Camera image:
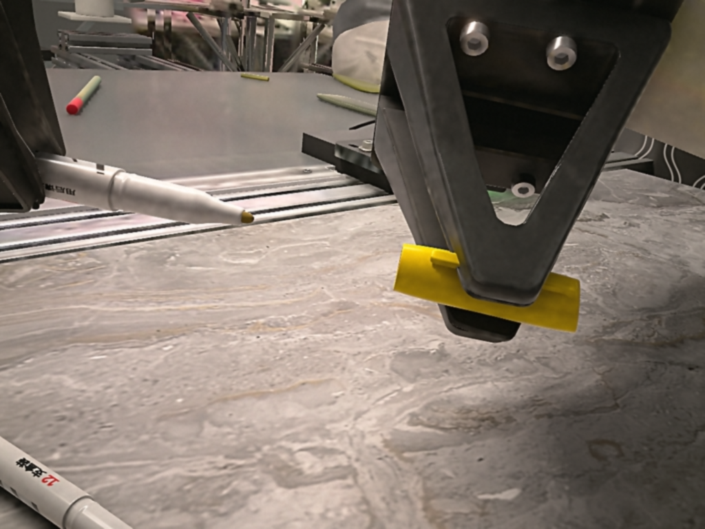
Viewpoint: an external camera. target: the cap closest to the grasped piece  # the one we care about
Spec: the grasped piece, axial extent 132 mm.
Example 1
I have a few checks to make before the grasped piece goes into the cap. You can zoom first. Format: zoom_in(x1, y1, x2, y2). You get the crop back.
zoom_in(150, 100, 570, 520)
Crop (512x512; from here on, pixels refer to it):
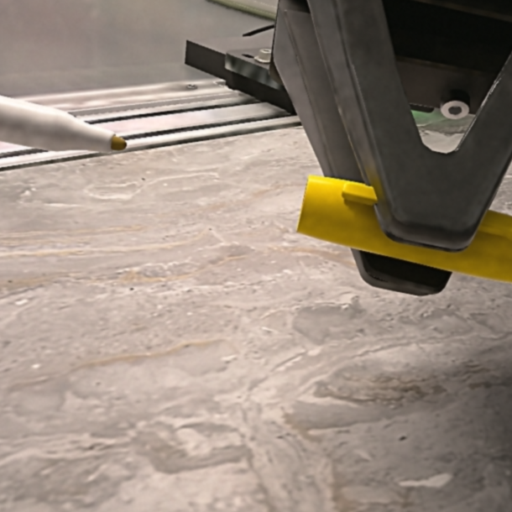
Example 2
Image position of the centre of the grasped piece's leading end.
(126, 145)
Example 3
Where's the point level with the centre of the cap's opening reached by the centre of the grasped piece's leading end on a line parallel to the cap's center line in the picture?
(306, 184)
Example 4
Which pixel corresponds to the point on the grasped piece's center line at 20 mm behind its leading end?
(24, 123)
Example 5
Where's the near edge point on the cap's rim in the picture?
(302, 204)
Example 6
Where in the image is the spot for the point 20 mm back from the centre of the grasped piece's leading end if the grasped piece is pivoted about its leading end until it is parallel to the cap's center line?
(23, 123)
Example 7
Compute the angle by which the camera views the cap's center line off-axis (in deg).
89°
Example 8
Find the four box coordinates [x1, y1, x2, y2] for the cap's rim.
[296, 178, 308, 229]
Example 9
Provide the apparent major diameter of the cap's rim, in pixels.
52 px
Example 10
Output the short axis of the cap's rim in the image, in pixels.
1 px
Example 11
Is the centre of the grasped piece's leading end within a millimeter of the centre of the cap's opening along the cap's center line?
no
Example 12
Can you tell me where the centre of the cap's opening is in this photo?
(302, 203)
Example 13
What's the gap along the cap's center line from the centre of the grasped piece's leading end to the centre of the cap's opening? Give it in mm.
34.0 mm
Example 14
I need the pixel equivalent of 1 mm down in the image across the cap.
5.4
